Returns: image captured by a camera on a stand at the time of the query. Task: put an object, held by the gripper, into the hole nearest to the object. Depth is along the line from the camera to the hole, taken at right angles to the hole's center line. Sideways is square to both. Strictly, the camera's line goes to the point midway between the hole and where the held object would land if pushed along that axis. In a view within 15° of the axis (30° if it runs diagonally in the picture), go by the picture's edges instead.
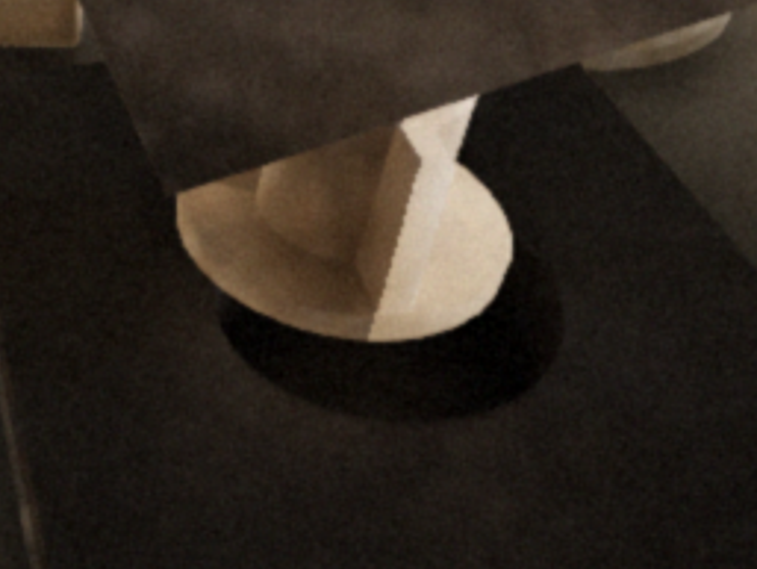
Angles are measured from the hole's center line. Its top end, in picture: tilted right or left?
right
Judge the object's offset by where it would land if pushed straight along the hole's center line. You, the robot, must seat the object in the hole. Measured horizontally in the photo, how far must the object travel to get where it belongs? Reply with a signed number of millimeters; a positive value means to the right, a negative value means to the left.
+4 mm
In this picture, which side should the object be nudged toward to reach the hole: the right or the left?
It should be nudged toward the right.
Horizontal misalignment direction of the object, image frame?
left
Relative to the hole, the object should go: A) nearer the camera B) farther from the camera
A
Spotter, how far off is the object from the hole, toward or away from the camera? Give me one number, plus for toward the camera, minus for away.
-2 mm
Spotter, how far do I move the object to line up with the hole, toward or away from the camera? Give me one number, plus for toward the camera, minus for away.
+2 mm
